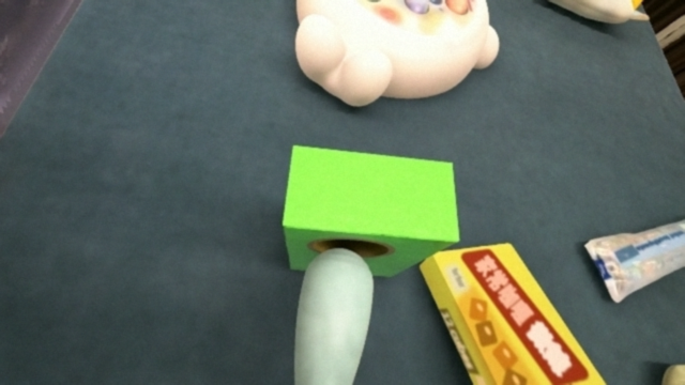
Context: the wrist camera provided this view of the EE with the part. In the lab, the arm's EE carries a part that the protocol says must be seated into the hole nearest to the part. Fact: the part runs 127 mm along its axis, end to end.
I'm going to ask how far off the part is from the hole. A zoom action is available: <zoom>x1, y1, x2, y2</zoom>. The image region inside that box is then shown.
<zoom>260, 195, 450, 385</zoom>
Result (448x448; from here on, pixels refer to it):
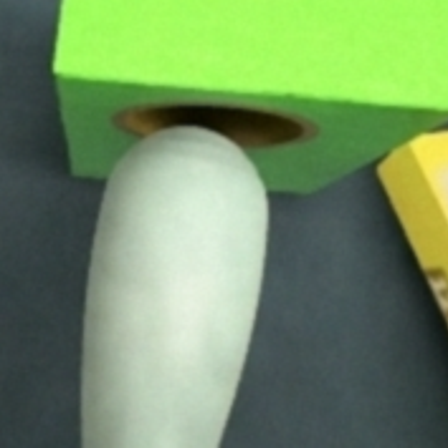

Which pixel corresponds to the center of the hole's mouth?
[214, 128]

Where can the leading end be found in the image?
[197, 130]

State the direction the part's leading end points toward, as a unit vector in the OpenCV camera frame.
[0.15, -0.85, 0.51]

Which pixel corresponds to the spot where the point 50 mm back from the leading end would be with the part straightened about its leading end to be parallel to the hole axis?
[182, 407]

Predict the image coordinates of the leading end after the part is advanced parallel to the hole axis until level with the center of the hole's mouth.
[197, 127]

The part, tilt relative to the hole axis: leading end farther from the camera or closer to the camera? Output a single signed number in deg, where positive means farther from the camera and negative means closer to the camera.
8

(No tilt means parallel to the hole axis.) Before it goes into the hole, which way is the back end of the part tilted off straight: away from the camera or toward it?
The back end is tilted 8° toward the camera.

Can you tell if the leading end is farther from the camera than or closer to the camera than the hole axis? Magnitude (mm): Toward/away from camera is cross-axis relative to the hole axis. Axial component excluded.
Unclear from this view: somewhere between 6.0 mm closer and 4.0 mm farther. I'd look again from closer, or from another side.

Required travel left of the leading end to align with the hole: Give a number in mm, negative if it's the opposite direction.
-3.5

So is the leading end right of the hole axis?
No

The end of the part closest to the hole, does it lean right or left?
It leans right.
